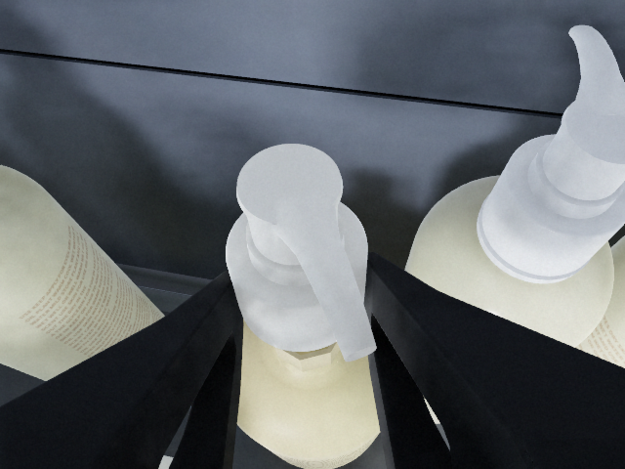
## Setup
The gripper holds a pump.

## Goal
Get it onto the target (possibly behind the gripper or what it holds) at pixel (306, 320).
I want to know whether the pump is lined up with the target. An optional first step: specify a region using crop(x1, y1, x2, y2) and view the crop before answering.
crop(120, 119, 470, 469)
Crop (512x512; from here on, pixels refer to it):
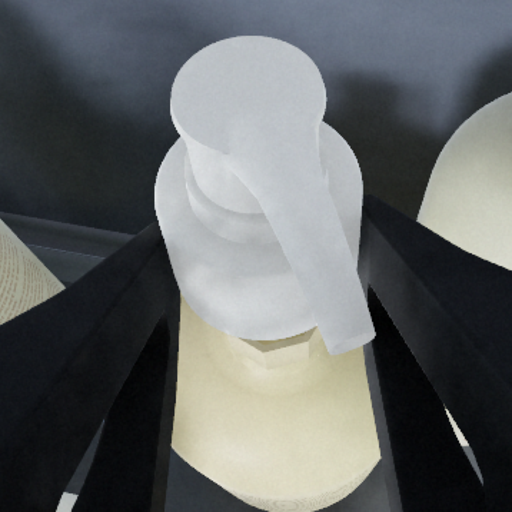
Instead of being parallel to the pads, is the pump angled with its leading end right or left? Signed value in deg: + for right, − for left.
1
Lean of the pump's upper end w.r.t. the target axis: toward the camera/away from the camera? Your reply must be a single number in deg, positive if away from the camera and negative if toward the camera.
7
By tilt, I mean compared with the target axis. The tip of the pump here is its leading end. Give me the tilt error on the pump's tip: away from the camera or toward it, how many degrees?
Toward the camera, 7°
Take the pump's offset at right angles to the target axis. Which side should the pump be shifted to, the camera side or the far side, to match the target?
The far side, 4.7 mm.
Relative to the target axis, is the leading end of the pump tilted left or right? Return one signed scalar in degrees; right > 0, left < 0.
-1
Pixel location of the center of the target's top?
(272, 294)
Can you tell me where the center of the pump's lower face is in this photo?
(265, 252)
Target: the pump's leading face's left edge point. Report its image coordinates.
(174, 267)
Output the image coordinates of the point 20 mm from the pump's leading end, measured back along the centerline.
(258, 183)
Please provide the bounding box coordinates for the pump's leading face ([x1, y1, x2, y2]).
[174, 175, 358, 340]
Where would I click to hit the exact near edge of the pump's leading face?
(280, 339)
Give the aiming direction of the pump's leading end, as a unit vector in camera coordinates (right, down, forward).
[0.04, 0.56, 0.83]
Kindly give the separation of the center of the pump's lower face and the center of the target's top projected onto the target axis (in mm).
36.5
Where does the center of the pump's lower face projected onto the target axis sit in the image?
(260, 225)
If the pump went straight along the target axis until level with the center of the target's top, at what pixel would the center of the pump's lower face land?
(276, 316)
